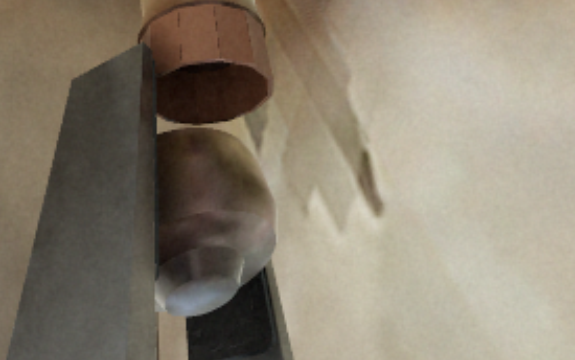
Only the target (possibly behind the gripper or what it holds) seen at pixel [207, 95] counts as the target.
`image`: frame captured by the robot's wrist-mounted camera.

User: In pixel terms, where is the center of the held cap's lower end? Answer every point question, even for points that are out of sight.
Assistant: [177, 184]

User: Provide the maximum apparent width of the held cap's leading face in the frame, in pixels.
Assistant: 166 px

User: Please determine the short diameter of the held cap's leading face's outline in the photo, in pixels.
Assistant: 100 px

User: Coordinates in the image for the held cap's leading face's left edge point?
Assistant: [94, 204]

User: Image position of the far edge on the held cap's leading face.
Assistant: [185, 228]

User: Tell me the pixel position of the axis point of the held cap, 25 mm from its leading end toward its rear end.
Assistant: [200, 290]

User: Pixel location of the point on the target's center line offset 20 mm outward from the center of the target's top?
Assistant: [215, 169]

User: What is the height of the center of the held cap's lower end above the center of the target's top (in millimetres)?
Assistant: 20.4 mm

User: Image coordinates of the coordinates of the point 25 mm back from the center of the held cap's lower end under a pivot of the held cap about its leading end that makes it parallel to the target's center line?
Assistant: [183, 304]

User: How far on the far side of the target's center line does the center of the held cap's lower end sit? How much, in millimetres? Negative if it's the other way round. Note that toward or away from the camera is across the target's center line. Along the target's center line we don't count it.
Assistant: +6.7

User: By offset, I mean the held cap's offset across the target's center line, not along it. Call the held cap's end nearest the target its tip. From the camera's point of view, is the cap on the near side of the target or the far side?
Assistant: The far side.

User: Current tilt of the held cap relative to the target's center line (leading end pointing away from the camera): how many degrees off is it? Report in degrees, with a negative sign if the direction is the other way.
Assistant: +16

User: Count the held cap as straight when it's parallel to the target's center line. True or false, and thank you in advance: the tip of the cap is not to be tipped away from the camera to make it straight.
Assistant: True

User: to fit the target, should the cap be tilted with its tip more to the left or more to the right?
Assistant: right

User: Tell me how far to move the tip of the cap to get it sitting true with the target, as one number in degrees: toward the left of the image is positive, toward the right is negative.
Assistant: -9°

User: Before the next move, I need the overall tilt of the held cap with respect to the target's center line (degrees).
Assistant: 19 degrees
